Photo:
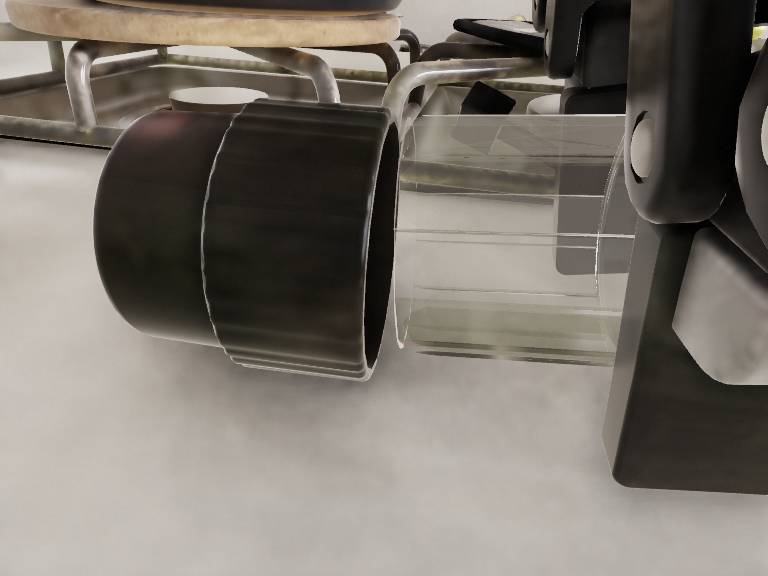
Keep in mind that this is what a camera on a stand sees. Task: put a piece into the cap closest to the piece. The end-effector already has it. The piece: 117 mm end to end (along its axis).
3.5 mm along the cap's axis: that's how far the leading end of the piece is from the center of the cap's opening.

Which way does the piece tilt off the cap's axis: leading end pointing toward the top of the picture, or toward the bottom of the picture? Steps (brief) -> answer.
Leading end at (406, 235)
30 mm back along its center line: (602, 242)
If it were straight, that would be at (599, 254)
The difference has a component of 11.8 px toward the top of the picture
At about 6.56 px/mm, that's 11.8 / 6.56 = 1.8 mm
Its rear end leans asin(1.8 / 30) = 3° that way, so its leading end points toward the bottom of the picture
Answer: down

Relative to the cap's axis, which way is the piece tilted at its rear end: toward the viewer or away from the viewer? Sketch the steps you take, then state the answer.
If it were straight, the piece would be seen about 87° from end-on
It's seen about 85° from end-on
Its rear end leans 87 - 85 = 2° toward the viewer, so its leading end points away from the viewer
Answer: toward
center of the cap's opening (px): (384, 248)
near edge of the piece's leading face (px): (393, 232)
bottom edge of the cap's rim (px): (373, 365)
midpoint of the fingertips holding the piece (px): (634, 351)
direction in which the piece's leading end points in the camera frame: [-0.99, -0.05, 0.13]
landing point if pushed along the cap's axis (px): (385, 233)
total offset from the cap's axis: 2.4 mm
